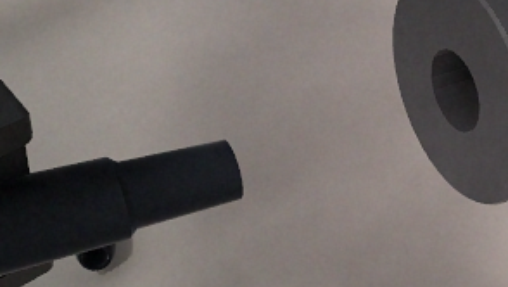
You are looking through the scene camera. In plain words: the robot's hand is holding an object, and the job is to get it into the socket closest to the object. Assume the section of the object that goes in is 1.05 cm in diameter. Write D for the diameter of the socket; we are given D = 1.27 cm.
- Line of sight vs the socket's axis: 60.9°
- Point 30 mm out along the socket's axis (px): (263, 152)
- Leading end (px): (231, 169)
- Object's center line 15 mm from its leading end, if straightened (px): (112, 208)
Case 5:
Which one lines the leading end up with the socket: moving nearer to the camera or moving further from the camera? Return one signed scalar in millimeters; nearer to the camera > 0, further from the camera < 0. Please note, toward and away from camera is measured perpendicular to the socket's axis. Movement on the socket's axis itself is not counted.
0.2
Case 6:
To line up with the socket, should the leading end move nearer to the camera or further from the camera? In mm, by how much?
0.2 mm nearer
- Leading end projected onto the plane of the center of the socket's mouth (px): (456, 97)
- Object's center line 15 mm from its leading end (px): (109, 200)
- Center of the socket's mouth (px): (454, 91)
